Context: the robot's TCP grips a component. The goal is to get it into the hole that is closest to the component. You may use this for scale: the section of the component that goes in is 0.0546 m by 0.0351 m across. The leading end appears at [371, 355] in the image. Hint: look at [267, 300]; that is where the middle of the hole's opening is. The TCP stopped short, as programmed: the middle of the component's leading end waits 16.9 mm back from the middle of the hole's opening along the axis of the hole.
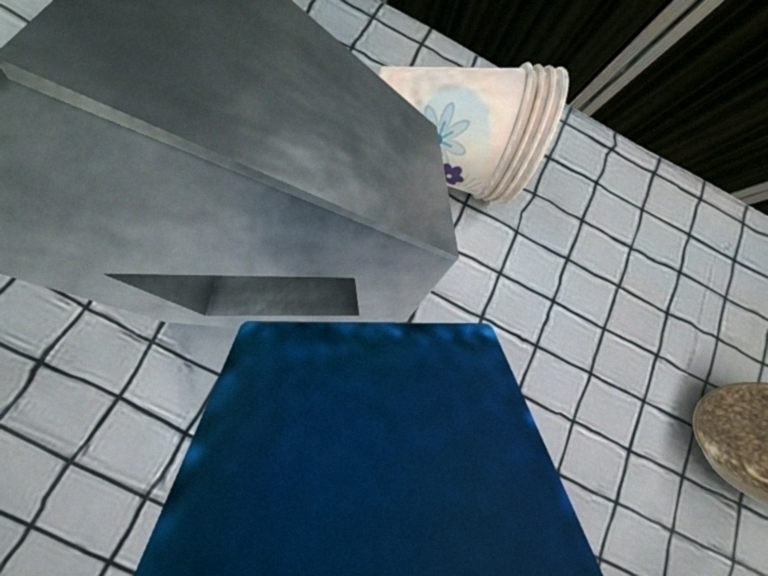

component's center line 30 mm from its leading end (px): [376, 510]
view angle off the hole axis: 73°
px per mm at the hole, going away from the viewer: 1.2
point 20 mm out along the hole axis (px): [255, 371]
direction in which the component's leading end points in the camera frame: [-0.06, -0.73, 0.68]
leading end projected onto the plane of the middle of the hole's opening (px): [371, 296]

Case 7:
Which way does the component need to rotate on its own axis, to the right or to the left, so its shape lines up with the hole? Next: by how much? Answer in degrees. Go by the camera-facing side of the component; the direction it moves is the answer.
left, 1°

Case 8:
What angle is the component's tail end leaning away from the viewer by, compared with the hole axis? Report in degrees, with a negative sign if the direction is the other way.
-21

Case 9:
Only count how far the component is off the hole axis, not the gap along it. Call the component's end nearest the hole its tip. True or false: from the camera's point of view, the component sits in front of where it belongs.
True

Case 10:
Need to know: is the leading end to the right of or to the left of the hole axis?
right

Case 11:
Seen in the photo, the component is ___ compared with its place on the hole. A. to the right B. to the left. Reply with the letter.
A

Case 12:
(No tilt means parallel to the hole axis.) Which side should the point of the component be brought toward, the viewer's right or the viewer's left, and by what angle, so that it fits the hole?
The viewer's left, 4°

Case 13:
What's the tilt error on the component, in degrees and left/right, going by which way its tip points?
4° right
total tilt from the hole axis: 21°
